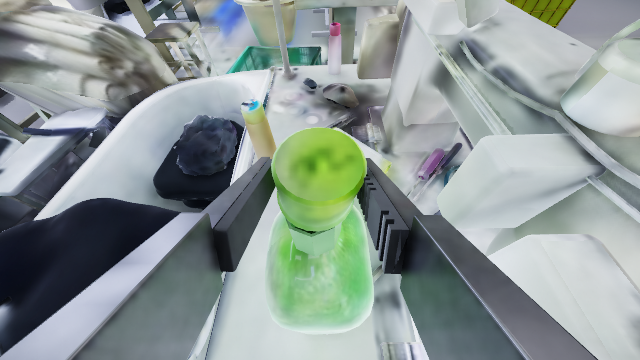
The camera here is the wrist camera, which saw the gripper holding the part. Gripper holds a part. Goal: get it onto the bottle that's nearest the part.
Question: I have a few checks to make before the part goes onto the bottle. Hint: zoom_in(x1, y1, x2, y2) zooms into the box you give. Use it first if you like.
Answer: zoom_in(230, 100, 410, 280)
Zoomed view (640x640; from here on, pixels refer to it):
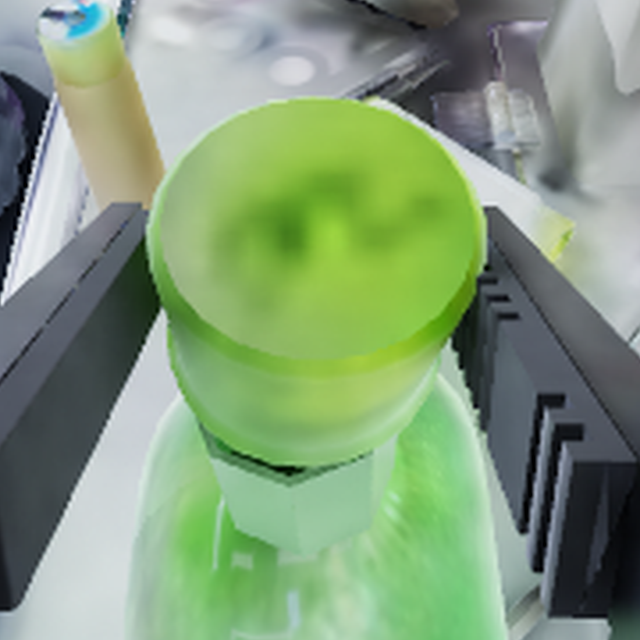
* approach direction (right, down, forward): [0.04, 0.59, 0.80]
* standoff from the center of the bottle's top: 0.80 cm
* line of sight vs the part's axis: 24°
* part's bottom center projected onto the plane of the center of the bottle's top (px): [307, 364]
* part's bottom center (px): [304, 334]
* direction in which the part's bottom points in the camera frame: [-0.01, 0.46, 0.89]
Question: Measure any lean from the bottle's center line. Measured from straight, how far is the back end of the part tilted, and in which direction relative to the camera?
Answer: 9°, toward the camera
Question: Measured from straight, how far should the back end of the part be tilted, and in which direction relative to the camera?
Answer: 9°, away from the camera
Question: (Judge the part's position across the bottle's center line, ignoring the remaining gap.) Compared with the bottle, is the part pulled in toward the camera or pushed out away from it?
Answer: Pushed out
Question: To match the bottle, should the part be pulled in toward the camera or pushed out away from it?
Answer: Pulled in
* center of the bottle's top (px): [292, 383]
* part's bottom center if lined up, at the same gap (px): [288, 354]
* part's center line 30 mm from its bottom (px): [301, 217]
